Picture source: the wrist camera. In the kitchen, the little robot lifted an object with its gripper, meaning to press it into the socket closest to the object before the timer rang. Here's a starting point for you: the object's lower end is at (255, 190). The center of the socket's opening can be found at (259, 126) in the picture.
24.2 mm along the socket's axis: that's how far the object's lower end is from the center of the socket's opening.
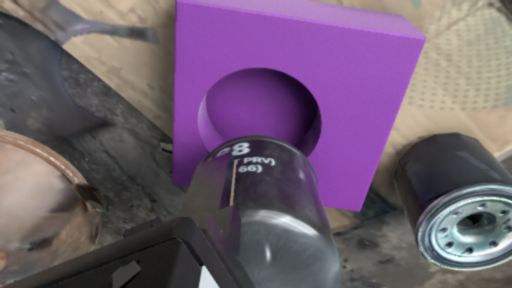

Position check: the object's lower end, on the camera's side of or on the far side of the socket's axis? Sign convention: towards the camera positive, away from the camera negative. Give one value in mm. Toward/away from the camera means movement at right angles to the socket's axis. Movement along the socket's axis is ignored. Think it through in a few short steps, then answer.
Leading end at (255, 190), socket at (259, 126)
Gap along the axis ≈ 24.2 mm
Pushed straight in, it lands at (257, 165)
Its miss has a component of 38.4 px away from the camera
Scale that way ≈ 1.45 px/mm
Offset = 38.4 / 1.45 = 26.5 mm
Answer: -26.5
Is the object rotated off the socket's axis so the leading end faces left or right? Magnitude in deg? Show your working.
Leading end at (255, 190)
50 mm back along its center line: (256, 252)
If it were straight, that would be at (248, 264)
The difference has a component of 6.8 px right
At about 2.34 px/mm, that's 6.8 / 2.34 = 2.9 mm
Its rear end leans asin(2.9 / 50) = 3° that way, so its leading end points left
Answer: 3° left
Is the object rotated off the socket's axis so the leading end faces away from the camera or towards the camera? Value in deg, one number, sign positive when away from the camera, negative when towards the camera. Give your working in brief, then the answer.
If it were straight, the object would be seen about 39° from end-on
It's seen about 31° from end-on
Its rear end leans 39 - 31 = 8° towards the camera, so its leading end points away from the camera
Answer: +8
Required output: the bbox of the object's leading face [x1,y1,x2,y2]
[194, 134, 316, 240]
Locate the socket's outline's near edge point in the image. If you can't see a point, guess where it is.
(265, 67)
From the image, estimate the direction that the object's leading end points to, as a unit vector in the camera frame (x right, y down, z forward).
[-0.01, -0.41, 0.91]
